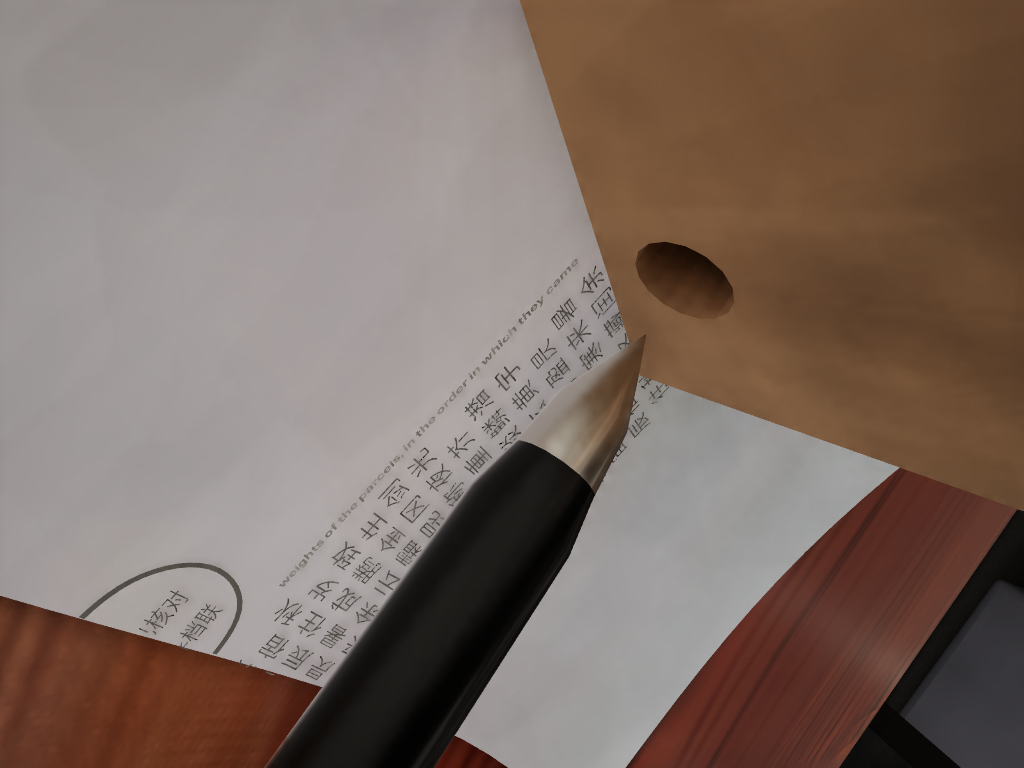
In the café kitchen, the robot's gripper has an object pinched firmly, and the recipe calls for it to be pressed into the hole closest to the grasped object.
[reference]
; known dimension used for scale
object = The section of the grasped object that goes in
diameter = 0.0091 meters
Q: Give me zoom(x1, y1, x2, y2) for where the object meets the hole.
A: zoom(270, 130, 840, 700)
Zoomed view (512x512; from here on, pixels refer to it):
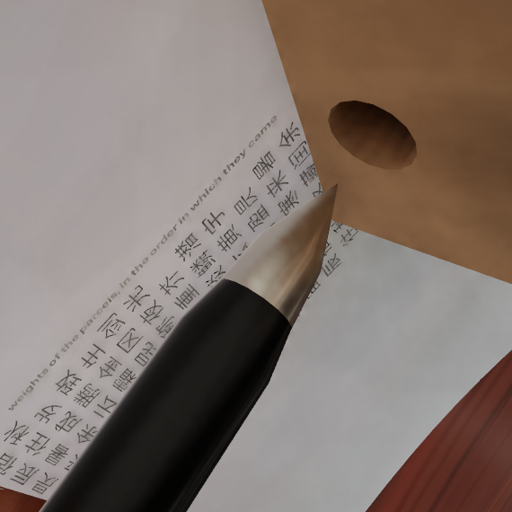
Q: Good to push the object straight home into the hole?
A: Yes. It's lined up and straight, so slide it straight in.
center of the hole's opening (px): (371, 136)
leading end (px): (337, 183)
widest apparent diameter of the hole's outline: 97 px
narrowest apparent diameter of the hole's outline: 55 px
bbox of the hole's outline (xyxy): [327, 100, 417, 169]
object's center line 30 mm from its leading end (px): (157, 449)
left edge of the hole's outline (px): (329, 110)
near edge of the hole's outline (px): (387, 111)
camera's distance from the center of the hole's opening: 6.6 cm
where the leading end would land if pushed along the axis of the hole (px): (368, 137)
